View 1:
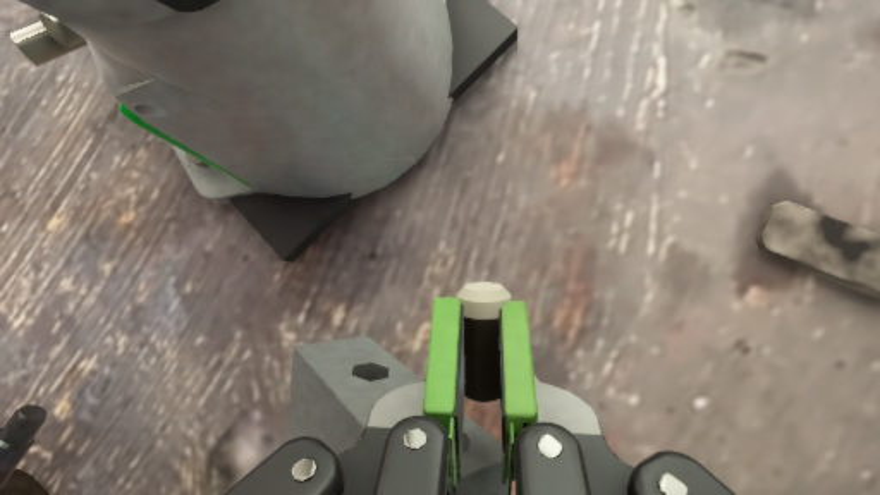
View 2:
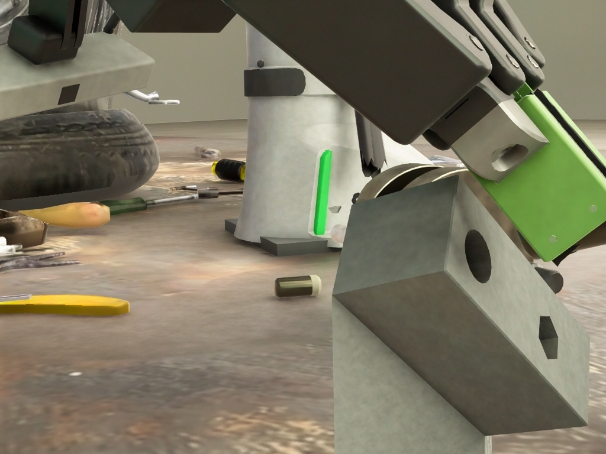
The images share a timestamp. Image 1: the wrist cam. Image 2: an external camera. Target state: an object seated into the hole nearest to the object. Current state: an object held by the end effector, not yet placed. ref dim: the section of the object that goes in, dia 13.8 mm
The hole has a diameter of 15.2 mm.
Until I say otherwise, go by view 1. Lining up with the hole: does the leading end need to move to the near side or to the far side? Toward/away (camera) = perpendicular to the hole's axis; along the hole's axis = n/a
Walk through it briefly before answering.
View 1: leading end at (483, 393), hole at (444, 439)
View 2: leading end at (523, 235), hole at (478, 256)
Let g be the gap along the axis, d the offset away from view 1's camera, and s the offset to the right in view 1
s ≈ 9.0 mm
In view 1 it looks 12.9 mm out along the axis: 0.84 g + 0.54 d - 0.02 s = 12.9
In view 2 it looks -2.8 mm across the axis (down is positive): 0.99 d + 0.12 s = -2.8
Solving: g = 18.1 mm, d = -3.9 mm
Answer: Far side
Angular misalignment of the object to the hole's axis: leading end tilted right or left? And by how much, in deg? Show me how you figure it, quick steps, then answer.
Leading end at (483, 393)
20 mm back along its center line: (483, 322)
If it were straight, that would be at (494, 323)
The difference has a component of 11.0 px left
At about 3.82 px/mm, that's 11.0 / 3.82 = 2.9 mm
Its tail end leans asin(2.9 / 20) = 8° that way, so its leading end points right
Answer: Right, 8 deg
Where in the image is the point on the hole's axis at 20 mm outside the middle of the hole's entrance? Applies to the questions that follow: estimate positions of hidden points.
(453, 374)
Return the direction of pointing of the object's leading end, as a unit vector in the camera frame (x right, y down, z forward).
[0.01, 0.99, 0.15]
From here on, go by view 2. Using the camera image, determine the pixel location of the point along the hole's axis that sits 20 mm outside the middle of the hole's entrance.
(546, 241)
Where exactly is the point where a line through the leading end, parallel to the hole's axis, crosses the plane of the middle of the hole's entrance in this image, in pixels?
(461, 249)
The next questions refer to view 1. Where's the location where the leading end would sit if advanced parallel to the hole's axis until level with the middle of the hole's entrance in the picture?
(474, 453)
